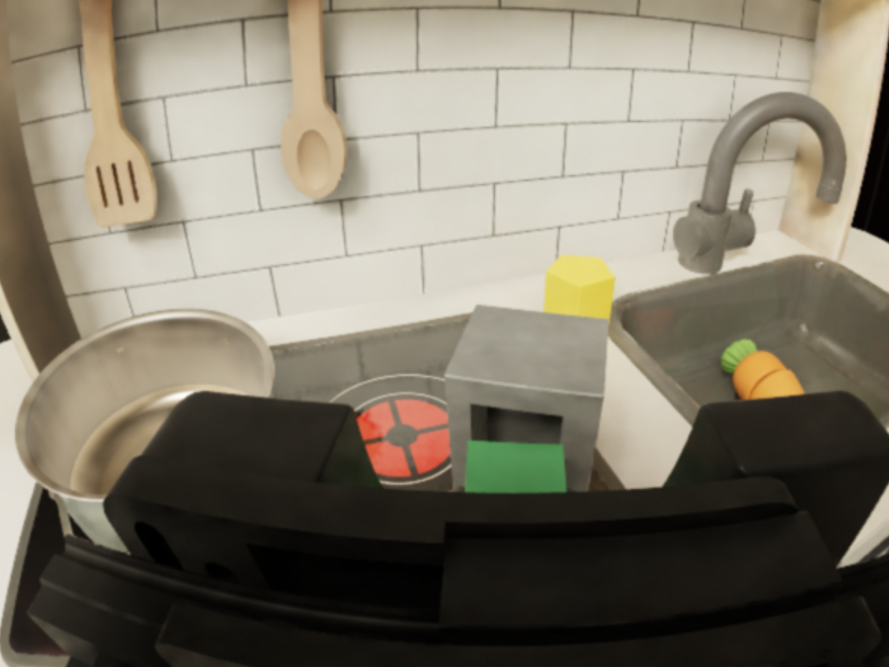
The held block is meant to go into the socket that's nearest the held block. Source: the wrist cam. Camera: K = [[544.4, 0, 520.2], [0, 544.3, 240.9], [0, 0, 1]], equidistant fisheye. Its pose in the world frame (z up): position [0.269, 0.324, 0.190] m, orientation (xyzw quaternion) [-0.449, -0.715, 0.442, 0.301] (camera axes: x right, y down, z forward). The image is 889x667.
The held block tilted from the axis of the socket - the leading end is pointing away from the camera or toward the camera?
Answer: toward
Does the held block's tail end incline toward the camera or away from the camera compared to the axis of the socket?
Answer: away
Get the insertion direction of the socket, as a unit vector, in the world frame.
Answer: [-0.97, -0.26, 0.00]
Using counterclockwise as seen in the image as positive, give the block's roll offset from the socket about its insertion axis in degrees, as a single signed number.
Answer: -6
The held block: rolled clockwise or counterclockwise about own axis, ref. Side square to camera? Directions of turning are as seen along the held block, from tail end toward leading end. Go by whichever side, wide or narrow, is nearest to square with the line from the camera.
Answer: clockwise
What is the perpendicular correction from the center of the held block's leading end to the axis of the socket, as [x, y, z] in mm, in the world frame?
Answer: [0.0, 0.2, -0.3]
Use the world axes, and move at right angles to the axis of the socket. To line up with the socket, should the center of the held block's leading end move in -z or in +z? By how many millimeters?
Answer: -z, 0.3 mm
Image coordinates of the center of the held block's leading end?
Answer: (508, 475)
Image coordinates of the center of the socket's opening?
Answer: (514, 455)
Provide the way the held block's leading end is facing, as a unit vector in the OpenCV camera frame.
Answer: [-0.02, -0.60, 0.80]
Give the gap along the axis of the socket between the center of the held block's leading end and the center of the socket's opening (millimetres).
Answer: 8.8 mm
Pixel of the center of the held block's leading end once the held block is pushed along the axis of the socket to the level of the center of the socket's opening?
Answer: (514, 454)
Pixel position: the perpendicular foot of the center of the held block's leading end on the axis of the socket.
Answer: (509, 475)
